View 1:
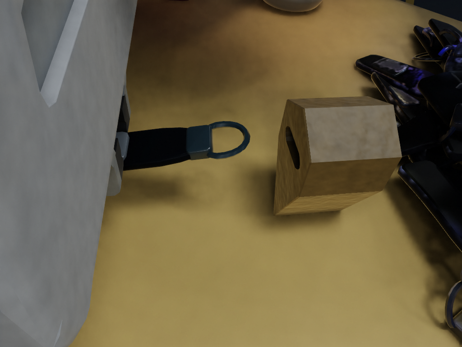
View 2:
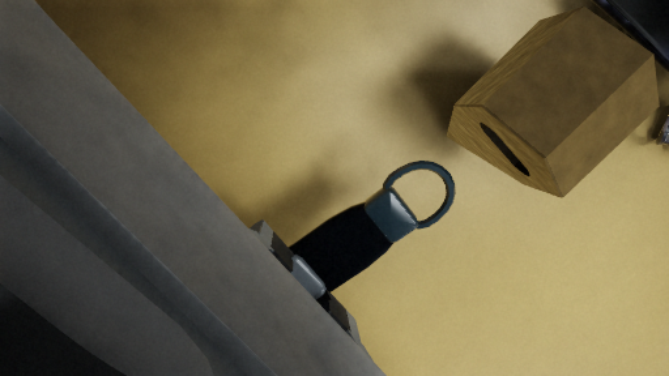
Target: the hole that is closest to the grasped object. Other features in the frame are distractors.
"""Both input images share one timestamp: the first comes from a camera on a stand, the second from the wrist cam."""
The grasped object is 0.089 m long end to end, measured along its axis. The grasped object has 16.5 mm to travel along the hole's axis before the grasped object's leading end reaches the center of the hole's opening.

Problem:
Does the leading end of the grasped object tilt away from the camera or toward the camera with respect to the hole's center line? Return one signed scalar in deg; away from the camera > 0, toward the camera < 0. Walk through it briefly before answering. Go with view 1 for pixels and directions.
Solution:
If it were straight, the grasped object would be seen about 78° from end-on
It's seen about 91° from end-on
Its rear end leans 91 - 78 = 13° away from the camera, so its leading end points toward the camera
Answer: -13

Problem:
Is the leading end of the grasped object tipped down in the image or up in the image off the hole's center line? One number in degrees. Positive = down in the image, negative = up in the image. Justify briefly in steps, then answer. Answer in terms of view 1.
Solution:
Leading end at (250, 136)
50 mm back along its center line: (132, 150)
If it were straight, that would be at (126, 142)
The difference has a component of 8.0 px down in the image
At about 2.45 px/mm, that's 8.0 / 2.45 = 3.3 mm
Its rear end leans asin(3.3 / 50) = 4° that way, so its leading end points up in the image
Answer: -4

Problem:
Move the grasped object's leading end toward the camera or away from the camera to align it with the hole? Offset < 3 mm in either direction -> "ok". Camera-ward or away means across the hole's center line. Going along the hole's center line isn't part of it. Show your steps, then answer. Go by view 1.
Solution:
View 1: leading end at (250, 136), hole at (292, 147)
View 2: leading end at (450, 173), hole at (505, 150)
Let g be the gap along the axis, d the offset away from view 1's camera, and s the offset downward in view 1
s ≈ -5.5 mm
In view 1 it looks 17.0 mm out along the axis: 0.95 g + 0.31 d + 0.01 s = 17.0
In view 2 it looks -6.2 mm across the axis (down is positive): -0.92 d + 0.38 s = -6.2
Solving: g = 16.5 mm, d = 4.5 mm
Answer: Toward
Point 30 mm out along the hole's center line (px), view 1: (220, 151)
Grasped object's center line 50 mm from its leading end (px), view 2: (317, 264)
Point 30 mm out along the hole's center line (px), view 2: (431, 221)
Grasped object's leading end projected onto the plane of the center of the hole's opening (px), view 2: (491, 133)
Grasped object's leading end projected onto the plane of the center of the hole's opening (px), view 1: (288, 134)

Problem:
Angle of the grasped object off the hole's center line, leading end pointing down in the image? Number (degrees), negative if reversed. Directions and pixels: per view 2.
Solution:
10

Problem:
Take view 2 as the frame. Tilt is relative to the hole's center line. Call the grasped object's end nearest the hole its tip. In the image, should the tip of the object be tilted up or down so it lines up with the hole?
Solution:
up
